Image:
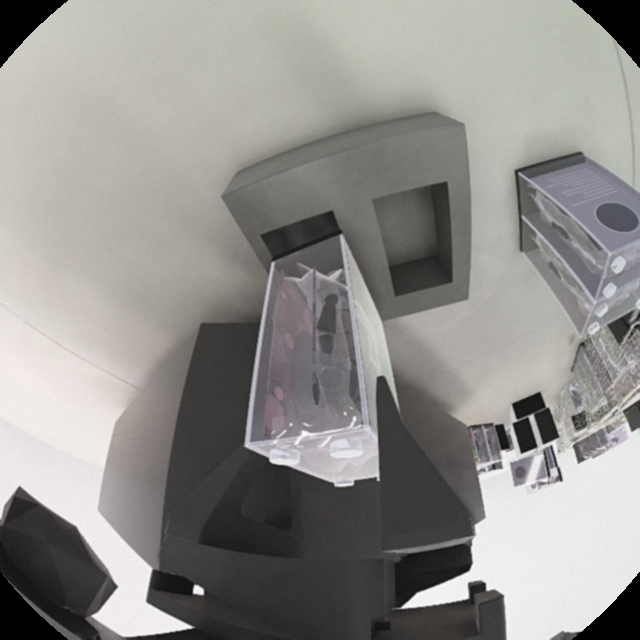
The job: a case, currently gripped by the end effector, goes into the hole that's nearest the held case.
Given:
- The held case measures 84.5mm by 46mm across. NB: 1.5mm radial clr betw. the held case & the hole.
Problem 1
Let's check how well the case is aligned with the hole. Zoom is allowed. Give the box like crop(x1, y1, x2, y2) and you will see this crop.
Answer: crop(140, 150, 510, 520)
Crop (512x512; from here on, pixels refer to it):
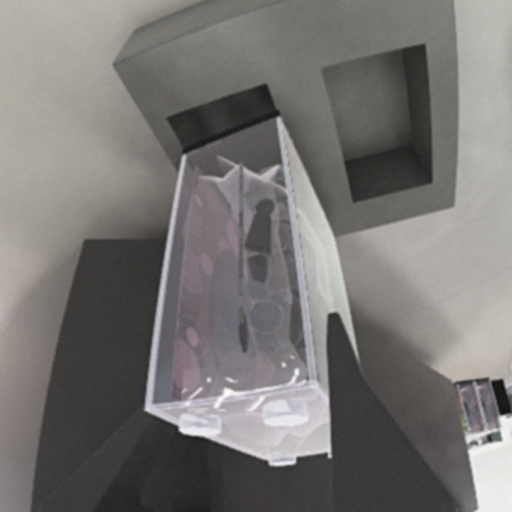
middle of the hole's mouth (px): (247, 169)
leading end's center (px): (267, 195)
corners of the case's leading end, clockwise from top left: (183, 148), (278, 109), (334, 233), (258, 257)
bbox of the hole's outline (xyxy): [165, 83, 312, 233]
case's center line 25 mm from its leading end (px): (270, 231)
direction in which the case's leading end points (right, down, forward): [-0.02, -0.73, 0.68]
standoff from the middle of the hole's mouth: 1.4 cm
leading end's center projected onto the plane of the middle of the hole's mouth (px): (265, 176)
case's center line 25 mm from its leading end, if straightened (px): (270, 233)

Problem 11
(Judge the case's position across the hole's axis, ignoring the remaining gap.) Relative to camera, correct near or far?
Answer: Near

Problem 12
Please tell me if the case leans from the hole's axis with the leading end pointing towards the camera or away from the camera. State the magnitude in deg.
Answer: 2° away

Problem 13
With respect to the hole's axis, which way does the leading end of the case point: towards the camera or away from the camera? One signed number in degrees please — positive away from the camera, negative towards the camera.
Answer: 2

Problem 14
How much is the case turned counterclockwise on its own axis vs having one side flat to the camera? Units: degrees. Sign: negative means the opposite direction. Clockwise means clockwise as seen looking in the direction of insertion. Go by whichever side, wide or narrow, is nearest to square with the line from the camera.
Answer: 19

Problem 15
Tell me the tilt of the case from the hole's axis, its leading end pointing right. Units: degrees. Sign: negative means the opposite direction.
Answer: 0

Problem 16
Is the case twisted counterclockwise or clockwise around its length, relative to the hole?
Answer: counterclockwise

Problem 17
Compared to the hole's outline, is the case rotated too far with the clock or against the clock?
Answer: against
